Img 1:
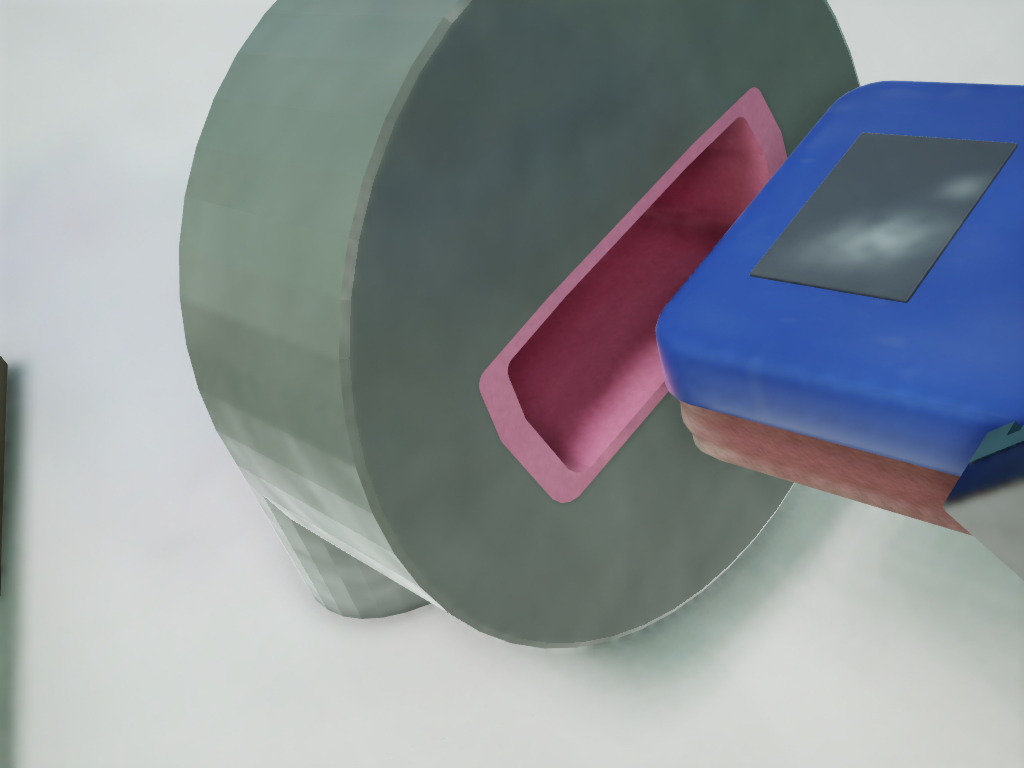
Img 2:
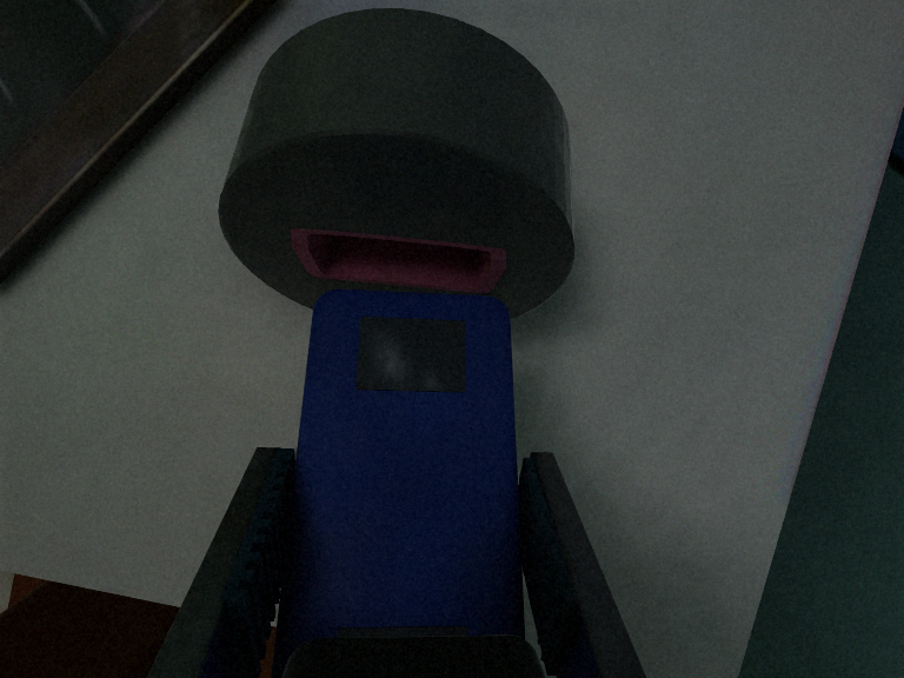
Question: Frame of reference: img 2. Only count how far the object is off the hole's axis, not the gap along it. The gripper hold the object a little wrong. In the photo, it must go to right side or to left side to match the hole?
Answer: Left side
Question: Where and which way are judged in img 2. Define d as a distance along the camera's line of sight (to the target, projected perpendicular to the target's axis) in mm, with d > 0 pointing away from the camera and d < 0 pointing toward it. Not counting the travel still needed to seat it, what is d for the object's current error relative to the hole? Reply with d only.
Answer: -5
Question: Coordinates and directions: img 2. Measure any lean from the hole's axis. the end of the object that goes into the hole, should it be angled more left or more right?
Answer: right
